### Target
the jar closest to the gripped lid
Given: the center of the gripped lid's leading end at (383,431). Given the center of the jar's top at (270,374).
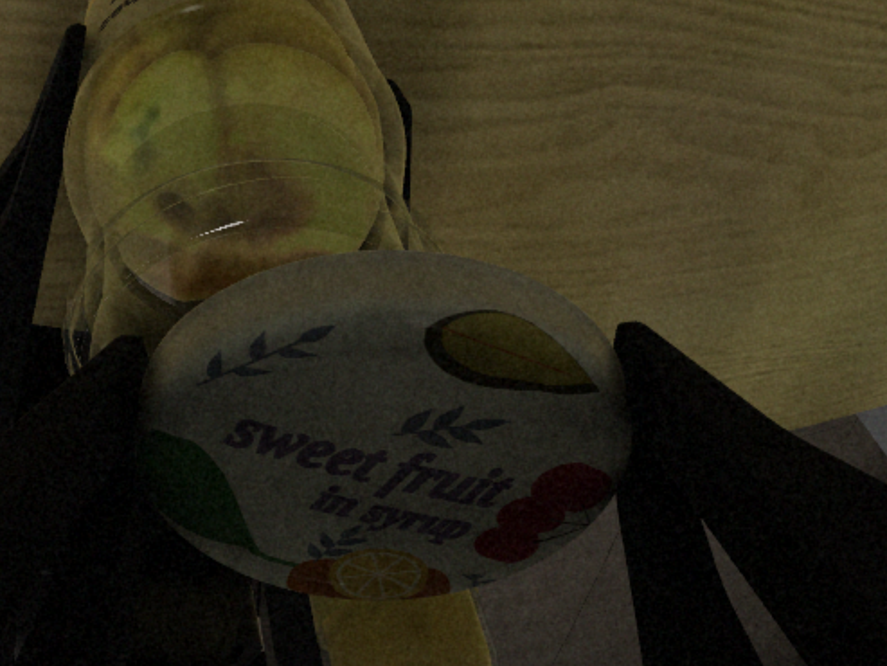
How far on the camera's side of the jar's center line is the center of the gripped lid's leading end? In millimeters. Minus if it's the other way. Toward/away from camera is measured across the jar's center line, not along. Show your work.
Leading end at (383,431), jar at (270,374)
Gap along the axis ≈ 15.0 mm
Pushed straight on, it lands at (359,347)
Its miss has a component of 6.3 px closer to the camera
Scale that way ≈ 5.01 px/mm
Offset = 6.3 / 5.01 = 1.3 mm
=> 1.3

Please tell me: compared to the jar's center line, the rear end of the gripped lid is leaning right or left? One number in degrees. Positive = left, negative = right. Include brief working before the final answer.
Leading end at (383,431)
10 mm back along its center line: (383,496)
If it were straight, that would be at (401,495)
The difference has a component of 17.8 px left
At about 8.75 px/mm, that's 17.8 / 8.75 = 2.0 mm
Its rear end leans asin(2.0 / 10) = 12° that way, so its leading end points right
=> 12

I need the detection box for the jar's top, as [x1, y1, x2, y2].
[71, 217, 465, 490]

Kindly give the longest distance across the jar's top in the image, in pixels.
398 px

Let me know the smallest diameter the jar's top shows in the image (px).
272 px

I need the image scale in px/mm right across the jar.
7.4

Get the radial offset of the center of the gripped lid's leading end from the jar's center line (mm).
12.4 mm
